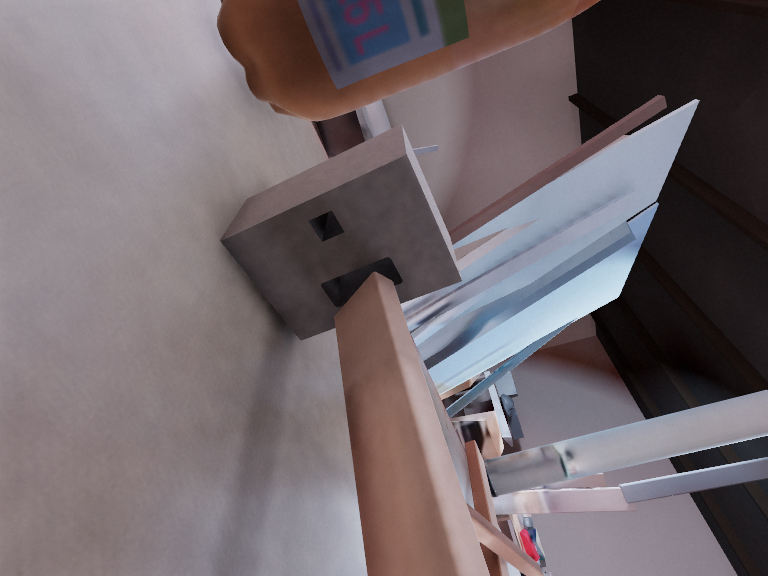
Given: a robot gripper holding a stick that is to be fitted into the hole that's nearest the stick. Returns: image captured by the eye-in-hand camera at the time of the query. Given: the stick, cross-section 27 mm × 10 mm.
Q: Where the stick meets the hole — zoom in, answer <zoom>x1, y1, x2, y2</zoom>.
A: <zoom>90, 70, 520, 500</zoom>
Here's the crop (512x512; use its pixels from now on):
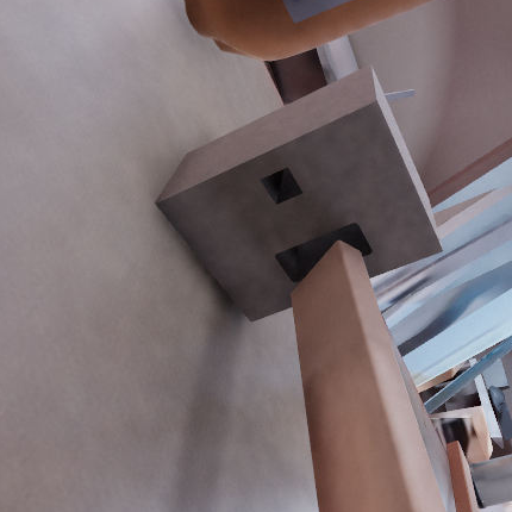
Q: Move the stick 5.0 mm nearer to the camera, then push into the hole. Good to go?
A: Not yet. Tilt the stick's tail end 10 degrees to the left, pivoting on its leading end. Twist it 26 degrees clockwise, as seen from its tail end. Then make that move, and guide it straight in.
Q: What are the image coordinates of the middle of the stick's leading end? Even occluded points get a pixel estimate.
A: [325, 273]
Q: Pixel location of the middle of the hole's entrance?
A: [323, 253]
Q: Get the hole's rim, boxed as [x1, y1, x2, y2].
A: [273, 221, 373, 283]
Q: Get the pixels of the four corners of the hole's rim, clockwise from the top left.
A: [273, 255], [356, 221], [373, 252], [293, 283]
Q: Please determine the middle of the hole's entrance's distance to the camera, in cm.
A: 16.4 cm
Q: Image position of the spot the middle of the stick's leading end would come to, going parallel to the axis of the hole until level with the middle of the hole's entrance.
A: [325, 266]
